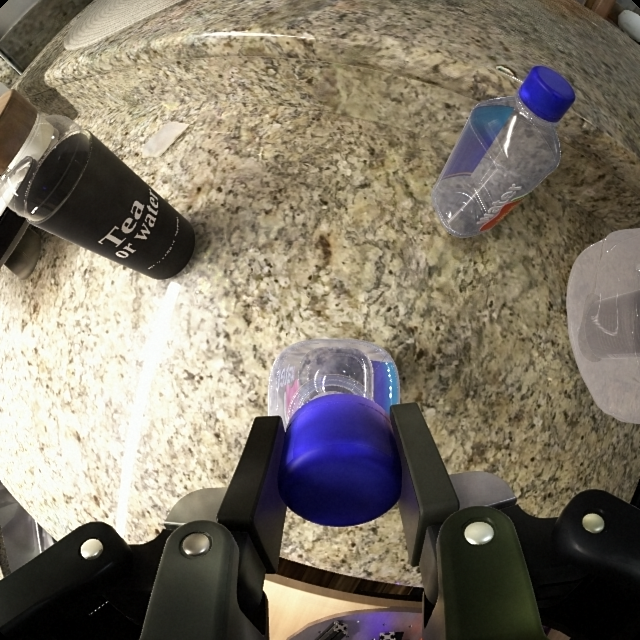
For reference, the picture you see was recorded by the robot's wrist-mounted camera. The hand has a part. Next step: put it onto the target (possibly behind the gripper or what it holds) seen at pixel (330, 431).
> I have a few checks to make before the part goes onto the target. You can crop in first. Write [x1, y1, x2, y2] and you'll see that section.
[250, 350, 450, 550]
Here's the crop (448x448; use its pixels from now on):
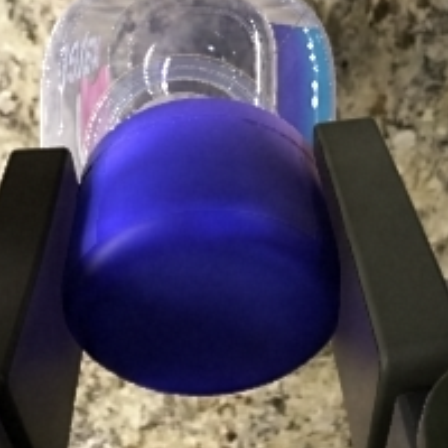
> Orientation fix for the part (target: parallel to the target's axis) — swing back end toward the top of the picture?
Yes
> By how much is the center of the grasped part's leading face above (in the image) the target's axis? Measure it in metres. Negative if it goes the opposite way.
-0.0003
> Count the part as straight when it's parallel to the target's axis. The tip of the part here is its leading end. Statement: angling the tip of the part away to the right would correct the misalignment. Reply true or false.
true
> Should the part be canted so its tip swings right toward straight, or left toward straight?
Right
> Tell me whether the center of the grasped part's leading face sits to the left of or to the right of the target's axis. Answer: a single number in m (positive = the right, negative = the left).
+0.0029
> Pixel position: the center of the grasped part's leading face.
[201, 199]
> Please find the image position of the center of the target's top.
[181, 181]
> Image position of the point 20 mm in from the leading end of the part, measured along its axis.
[205, 316]
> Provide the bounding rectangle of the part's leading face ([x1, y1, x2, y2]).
[79, 96, 323, 283]
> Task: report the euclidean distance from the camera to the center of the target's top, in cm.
9.7 cm
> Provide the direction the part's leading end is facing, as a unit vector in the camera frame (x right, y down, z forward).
[0.03, -0.28, 0.96]
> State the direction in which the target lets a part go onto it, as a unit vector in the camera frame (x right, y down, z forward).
[0.07, 0.12, 0.99]
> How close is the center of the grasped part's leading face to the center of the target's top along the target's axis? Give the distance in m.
Hard to tell from nearly end-on: roughly 0.0040 to 0.0150 m. A side view would settle it.
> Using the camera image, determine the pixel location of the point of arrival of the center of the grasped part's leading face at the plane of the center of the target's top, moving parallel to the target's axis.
[202, 183]
